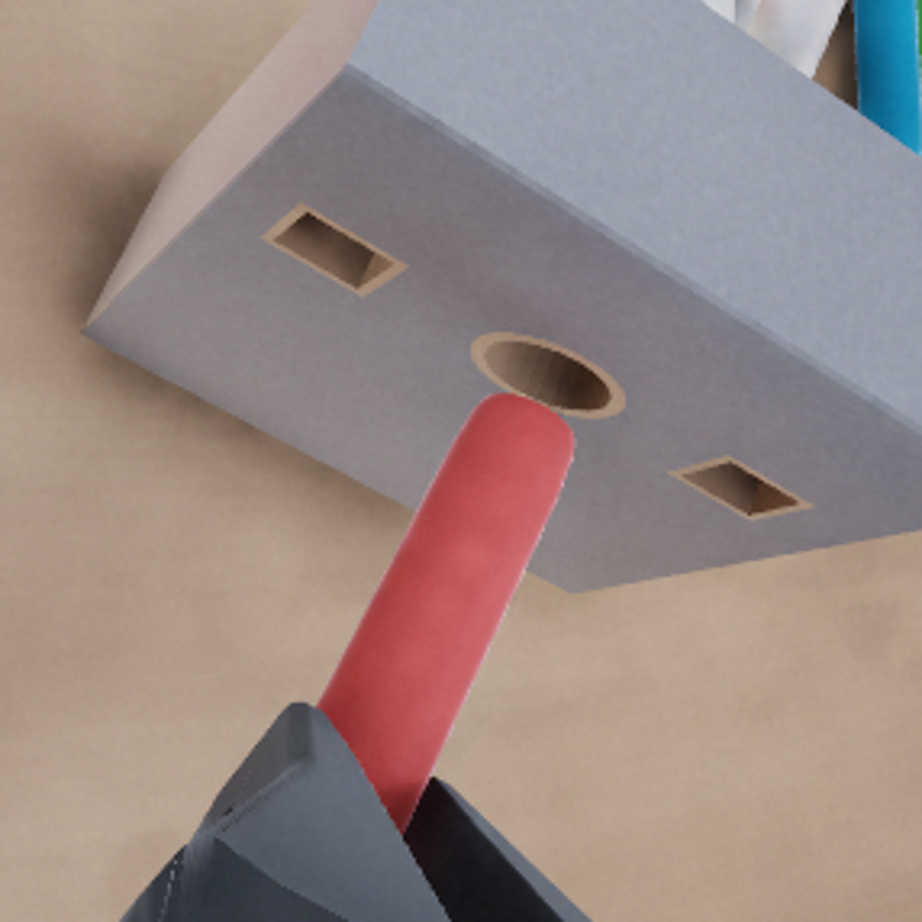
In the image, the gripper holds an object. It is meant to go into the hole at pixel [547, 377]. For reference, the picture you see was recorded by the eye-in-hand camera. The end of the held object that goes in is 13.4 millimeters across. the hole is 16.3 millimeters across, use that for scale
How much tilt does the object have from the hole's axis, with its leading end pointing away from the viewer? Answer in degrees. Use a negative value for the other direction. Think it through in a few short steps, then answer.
If it were straight, the object would be seen about 69° from end-on
It's seen about 66° from end-on
Its tail end leans 69 - 66 = 3° toward the viewer, so its leading end points away from the viewer
So: +3
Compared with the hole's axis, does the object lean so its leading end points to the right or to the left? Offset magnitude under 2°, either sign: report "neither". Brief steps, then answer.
Leading end at (529, 419)
30 mm back along its center line: (415, 654)
If it were straight, that would be at (431, 666)
The difference has a component of 19.4 px to the left
At about 9.53 px/mm, that's 19.4 / 9.53 = 2.0 mm
Its tail end leans asin(2.0 / 30) = 4° that way, so its leading end points to the right
So: right
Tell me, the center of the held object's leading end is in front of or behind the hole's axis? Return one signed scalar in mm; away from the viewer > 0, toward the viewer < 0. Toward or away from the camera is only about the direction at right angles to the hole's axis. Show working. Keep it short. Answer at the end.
Leading end at (529, 419), hole at (547, 377)
Gap along the axis ≈ 10.4 mm
Pushed straight in, it lands at (561, 341)
Its miss has a component of 38.3 px toward the viewer
Scale that way ≈ 3.38 px/mm
Offset = 38.3 / 3.38 = 11.3 mm
So: -11.3
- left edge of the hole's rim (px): (484, 351)
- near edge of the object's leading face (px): (538, 398)
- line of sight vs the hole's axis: 67°
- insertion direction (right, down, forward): [0.34, -0.86, 0.37]
